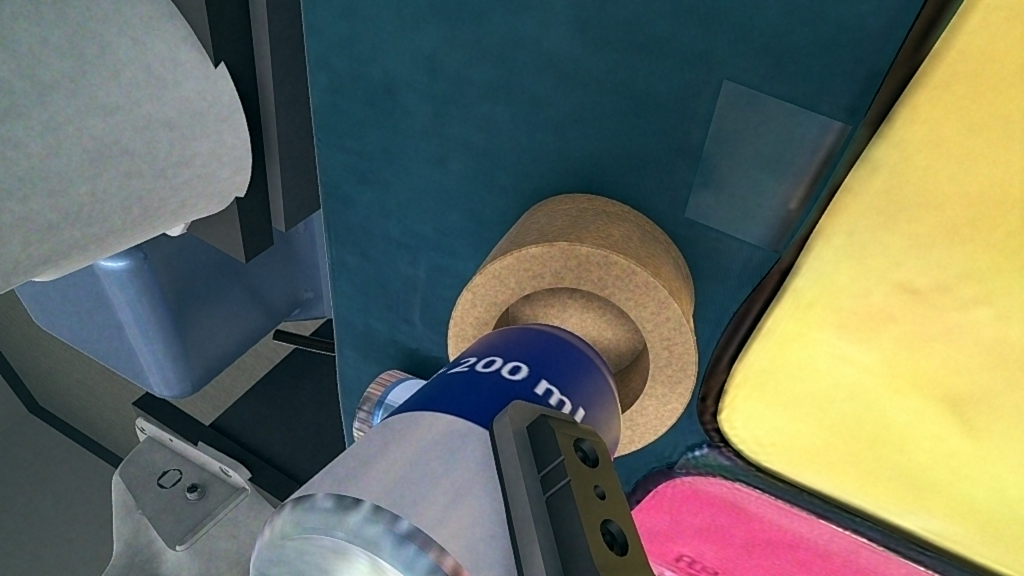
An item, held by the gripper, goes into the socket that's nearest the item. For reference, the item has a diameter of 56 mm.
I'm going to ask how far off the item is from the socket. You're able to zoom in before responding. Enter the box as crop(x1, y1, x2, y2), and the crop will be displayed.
crop(350, 106, 820, 576)
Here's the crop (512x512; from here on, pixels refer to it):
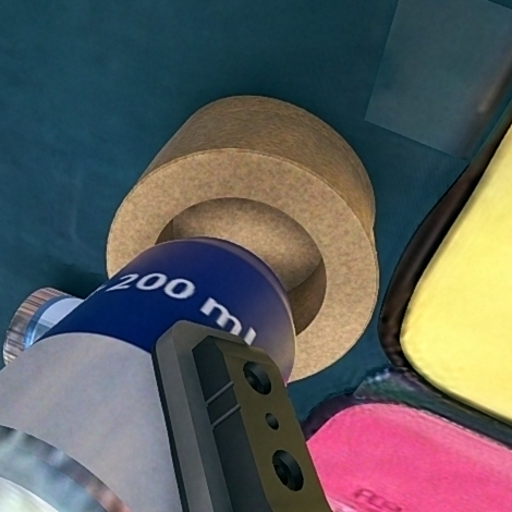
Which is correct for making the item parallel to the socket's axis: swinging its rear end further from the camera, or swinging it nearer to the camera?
Further
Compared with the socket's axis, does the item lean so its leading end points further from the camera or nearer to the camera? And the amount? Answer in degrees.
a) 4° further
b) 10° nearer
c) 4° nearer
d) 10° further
a
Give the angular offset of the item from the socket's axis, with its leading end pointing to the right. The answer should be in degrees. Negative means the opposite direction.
11
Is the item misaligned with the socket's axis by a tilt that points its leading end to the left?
No
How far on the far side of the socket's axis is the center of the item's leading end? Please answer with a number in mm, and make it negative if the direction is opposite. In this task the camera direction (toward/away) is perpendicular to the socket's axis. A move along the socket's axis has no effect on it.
5.0
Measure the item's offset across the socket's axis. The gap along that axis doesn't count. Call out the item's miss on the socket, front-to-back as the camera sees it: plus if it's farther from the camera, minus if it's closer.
+5.0 mm
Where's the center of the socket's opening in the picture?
[235, 278]
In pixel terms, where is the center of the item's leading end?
[212, 312]
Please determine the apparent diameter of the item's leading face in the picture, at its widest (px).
163 px
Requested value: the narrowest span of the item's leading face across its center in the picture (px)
135 px
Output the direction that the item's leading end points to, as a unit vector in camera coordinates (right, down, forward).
[0.38, -0.28, 0.88]
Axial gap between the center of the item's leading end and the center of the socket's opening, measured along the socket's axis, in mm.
14.4 mm
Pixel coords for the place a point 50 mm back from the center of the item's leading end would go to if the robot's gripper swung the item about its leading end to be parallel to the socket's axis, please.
[176, 434]
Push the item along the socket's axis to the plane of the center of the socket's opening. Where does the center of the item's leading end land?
[219, 287]
